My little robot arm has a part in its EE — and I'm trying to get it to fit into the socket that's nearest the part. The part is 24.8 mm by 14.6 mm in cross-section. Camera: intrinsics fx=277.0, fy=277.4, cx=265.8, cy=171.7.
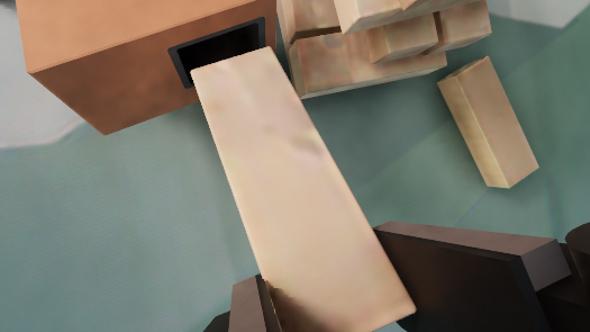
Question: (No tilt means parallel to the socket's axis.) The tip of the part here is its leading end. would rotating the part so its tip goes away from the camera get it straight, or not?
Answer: no

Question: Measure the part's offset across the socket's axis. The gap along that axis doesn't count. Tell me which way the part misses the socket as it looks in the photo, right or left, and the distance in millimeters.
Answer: Right, 0.7 millimeters

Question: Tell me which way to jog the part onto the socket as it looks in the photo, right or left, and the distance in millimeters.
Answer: Left, 0.7 millimeters

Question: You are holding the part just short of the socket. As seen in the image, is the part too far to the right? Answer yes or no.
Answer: Yes
